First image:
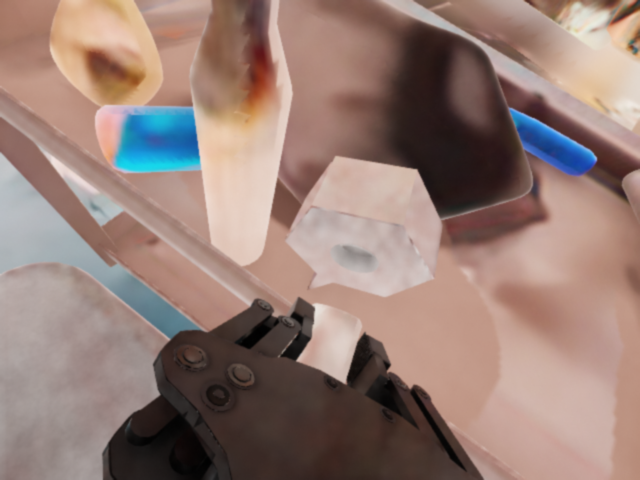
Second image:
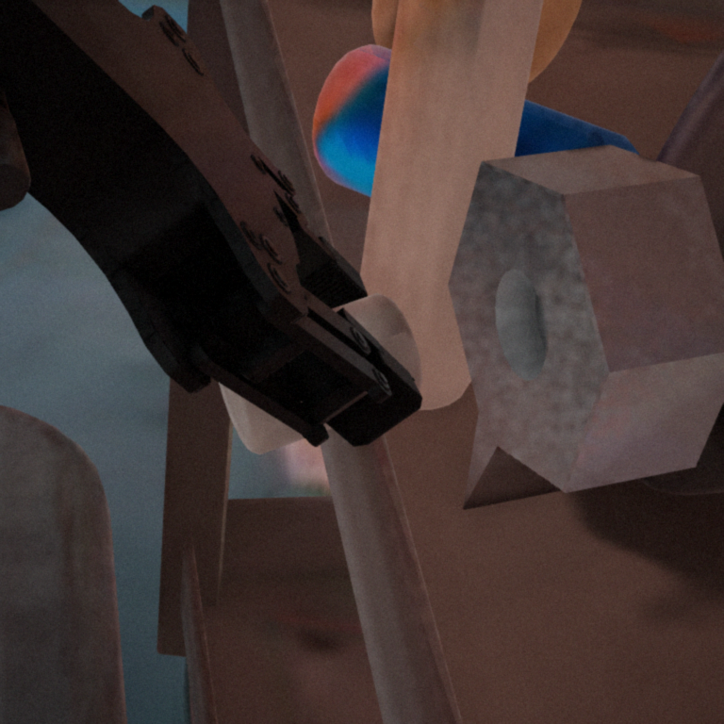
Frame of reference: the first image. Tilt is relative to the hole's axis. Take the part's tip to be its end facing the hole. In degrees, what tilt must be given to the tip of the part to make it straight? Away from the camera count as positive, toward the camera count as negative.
+11°
